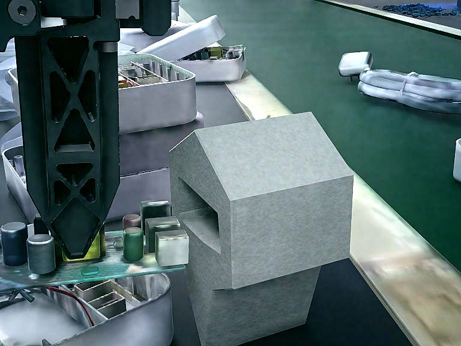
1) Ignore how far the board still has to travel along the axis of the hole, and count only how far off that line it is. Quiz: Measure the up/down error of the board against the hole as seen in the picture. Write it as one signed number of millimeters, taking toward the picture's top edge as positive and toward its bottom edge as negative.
-5 mm
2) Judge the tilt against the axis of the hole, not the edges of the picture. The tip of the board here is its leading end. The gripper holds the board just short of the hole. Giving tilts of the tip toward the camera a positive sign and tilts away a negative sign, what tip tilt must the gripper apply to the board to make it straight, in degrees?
-6°
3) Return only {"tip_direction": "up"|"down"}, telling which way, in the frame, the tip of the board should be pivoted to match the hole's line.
{"tip_direction": "up"}
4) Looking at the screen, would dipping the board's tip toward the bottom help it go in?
No
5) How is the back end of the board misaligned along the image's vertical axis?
Tilted up
